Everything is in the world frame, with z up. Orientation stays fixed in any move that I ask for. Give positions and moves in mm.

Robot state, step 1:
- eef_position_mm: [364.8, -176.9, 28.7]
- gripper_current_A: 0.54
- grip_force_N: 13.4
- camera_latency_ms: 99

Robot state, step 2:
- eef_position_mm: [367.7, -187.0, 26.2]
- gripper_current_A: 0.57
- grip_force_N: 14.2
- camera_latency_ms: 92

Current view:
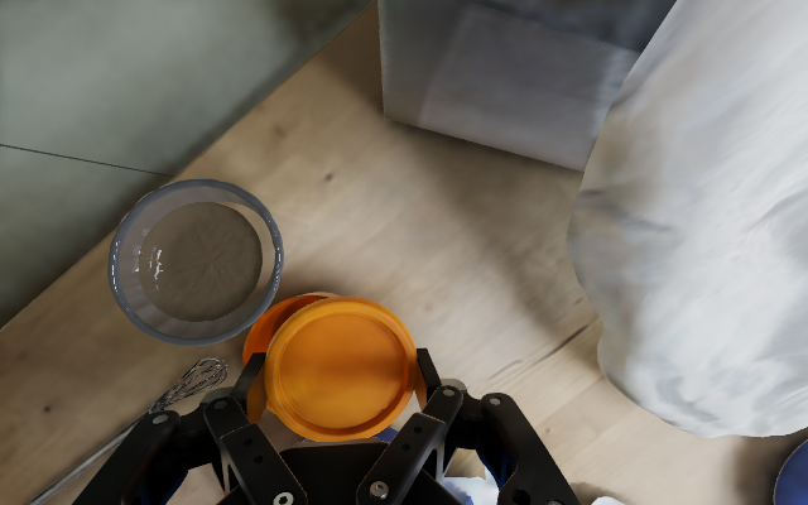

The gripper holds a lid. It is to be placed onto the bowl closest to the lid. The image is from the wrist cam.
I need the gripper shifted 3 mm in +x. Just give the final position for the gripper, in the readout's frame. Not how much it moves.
[370.7, -187.0, 26.2]
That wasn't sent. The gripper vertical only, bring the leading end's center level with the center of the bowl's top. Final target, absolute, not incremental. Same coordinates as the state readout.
[367.7, -187.0, 16.3]
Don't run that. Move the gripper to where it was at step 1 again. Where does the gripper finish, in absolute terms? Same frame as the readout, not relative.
[364.8, -176.9, 28.7]
